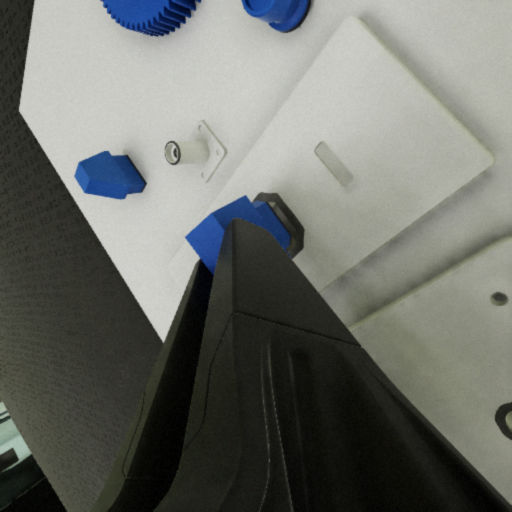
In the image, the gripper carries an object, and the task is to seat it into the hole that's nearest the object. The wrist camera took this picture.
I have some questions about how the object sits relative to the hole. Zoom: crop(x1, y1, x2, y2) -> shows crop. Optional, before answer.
crop(220, 160, 330, 270)
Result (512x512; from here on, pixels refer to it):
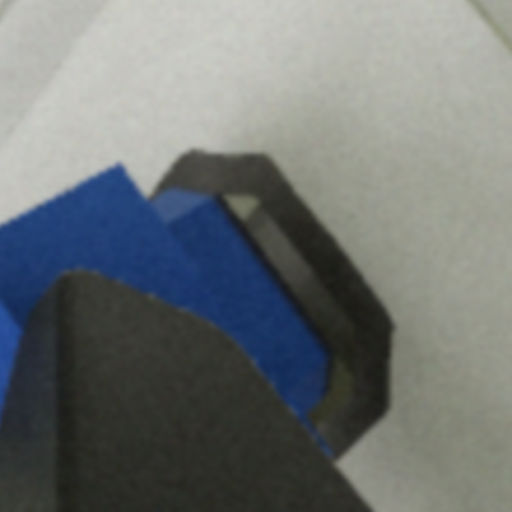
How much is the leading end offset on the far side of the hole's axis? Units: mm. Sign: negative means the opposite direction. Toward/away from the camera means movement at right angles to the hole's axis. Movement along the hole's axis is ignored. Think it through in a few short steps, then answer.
Leading end at (236, 301), hole at (262, 305)
Gap along the axis ≈ 7.5 mm
Pushed straight in, it lands at (297, 281)
Its miss has a component of 40.3 px toward the camera
Scale that way ≈ 11.76 px/mm
Offset = 40.3 / 11.76 = 3.4 mm
So: -3.4
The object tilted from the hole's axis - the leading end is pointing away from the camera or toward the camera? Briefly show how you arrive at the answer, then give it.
Leading end at (236, 301)
10 mm back along its center line: (163, 355)
If it were straight, that would be at (143, 330)
The difference has a component of 9.4 px toward the camera
At about 12.63 px/mm, that's 9.4 / 12.63 = 0.7 mm
Its tail end leans asin(0.7 / 10) = 4° that way, so its leading end points away from the camera
So: Away
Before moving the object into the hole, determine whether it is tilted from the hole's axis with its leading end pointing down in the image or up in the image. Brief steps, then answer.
Leading end at (236, 301)
10 mm back along its center line: (163, 355)
If it were straight, that would be at (143, 330)
The difference has a component of 29.9 px down in the image
At about 16.46 px/mm, that's 29.9 / 16.46 = 1.8 mm
Its tail end leans asin(1.8 / 10) = 10° that way, so its leading end points up in the image
So: Up
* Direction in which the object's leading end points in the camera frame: [0.48, -0.40, 0.78]
